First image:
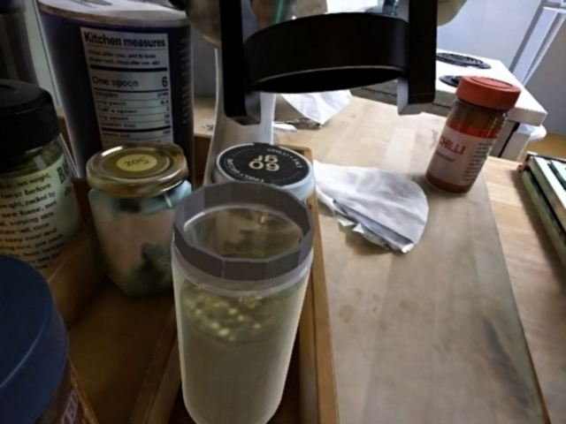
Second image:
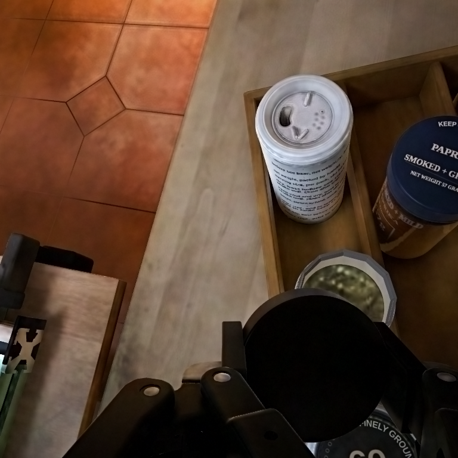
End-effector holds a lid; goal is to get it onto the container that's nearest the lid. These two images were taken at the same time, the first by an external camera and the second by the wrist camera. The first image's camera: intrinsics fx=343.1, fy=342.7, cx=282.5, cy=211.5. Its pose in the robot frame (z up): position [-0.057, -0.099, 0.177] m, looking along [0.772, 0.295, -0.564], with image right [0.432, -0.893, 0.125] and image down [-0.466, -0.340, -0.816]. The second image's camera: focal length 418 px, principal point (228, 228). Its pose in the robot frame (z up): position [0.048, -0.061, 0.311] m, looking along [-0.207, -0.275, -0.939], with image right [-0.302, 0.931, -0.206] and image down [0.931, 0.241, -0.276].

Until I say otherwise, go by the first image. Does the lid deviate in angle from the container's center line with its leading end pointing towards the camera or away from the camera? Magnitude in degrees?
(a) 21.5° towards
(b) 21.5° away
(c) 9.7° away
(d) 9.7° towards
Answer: a
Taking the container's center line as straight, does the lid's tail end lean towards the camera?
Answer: no
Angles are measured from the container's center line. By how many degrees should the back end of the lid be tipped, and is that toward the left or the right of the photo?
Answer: 11.9°, toward the right.
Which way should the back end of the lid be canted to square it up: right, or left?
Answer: It should be canted right.
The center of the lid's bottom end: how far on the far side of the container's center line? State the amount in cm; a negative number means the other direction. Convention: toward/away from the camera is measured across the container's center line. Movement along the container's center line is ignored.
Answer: +2.45
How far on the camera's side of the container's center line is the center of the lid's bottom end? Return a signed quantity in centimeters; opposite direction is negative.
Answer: -2.45
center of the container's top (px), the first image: (246, 214)
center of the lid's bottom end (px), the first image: (326, 83)
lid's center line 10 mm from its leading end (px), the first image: (325, 49)
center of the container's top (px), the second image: (344, 296)
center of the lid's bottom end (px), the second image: (305, 356)
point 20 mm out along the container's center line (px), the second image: (347, 290)
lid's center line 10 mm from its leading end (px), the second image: (312, 367)
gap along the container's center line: 3.78 cm
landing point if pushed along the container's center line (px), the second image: (308, 355)
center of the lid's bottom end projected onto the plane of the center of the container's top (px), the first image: (306, 185)
